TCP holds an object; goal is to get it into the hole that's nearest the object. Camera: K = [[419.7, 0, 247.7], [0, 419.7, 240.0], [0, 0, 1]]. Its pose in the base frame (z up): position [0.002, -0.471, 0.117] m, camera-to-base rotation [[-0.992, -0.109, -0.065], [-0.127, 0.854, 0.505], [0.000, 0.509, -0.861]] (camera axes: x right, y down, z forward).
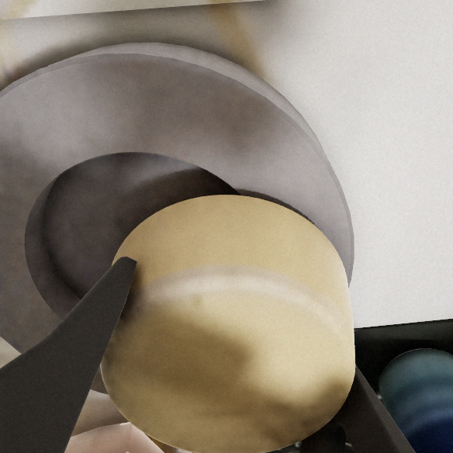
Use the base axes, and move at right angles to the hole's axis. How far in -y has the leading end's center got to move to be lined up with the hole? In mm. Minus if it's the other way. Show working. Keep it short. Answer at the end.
Move right ≈ -22.1 mm, along [-1.00, 0.09, 0.00]
Move away from the camera ≈ -3.1 mm, along [0.09, 1.00, 0.00]
y: -22.1 × 0.09 + -3.1 × 1.0 = -5.1 mm
So: 5.1
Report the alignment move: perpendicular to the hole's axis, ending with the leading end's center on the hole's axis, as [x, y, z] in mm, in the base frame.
[21.7, -5.1, 0.0]
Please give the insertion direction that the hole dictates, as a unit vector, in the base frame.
[0.00, 0.00, -1.00]
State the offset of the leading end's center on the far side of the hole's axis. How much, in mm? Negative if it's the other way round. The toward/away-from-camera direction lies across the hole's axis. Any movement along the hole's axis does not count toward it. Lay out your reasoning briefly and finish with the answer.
Leading end at (229, 301), hole at (152, 271)
Gap along the axis ≈ 3.2 mm
Pushed straight in, it lands at (230, 294)
Its miss has a component of 9.0 px away from the camera
Scale that way ≈ 2.9 px/mm
Offset = 9.0 / 2.9 = 3.1 mm
So: 3.1
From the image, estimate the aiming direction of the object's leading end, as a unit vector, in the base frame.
[0.02, 0.00, -1.00]
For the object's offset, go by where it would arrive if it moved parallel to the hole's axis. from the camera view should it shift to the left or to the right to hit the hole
to the left
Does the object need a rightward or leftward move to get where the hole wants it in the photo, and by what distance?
Leftward, 22.1 mm
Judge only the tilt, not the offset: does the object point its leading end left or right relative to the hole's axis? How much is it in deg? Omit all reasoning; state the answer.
1° left
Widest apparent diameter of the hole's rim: 256 px
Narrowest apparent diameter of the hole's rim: 202 px
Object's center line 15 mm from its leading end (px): (228, 340)
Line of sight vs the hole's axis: 37°
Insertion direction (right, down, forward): [0.00, -0.51, 0.86]
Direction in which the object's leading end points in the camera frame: [-0.02, -0.51, 0.86]
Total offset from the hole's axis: 22.3 mm
